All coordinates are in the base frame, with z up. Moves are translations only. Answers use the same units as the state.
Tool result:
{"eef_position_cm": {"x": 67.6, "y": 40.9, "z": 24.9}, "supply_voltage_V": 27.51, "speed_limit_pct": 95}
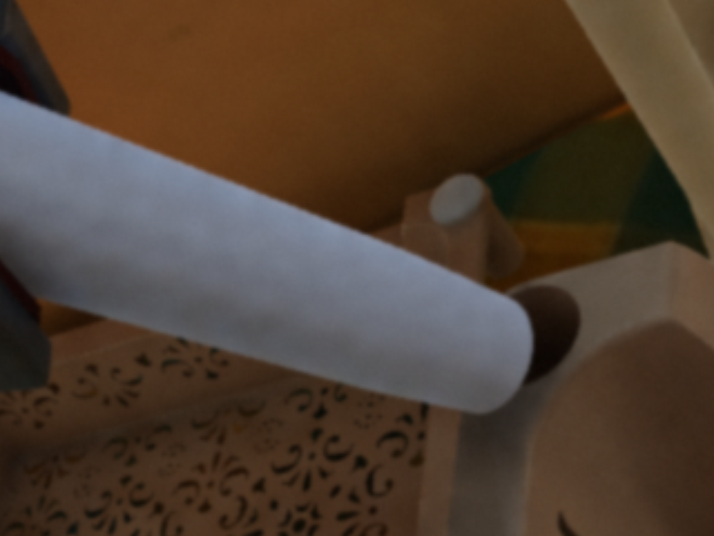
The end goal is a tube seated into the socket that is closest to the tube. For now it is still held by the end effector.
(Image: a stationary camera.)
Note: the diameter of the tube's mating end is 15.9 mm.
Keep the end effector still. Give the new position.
{"x": 67.6, "y": 40.9, "z": 24.9}
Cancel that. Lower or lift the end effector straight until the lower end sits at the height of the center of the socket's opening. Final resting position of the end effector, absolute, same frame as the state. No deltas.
{"x": 67.6, "y": 40.9, "z": 24.2}
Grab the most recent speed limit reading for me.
95%
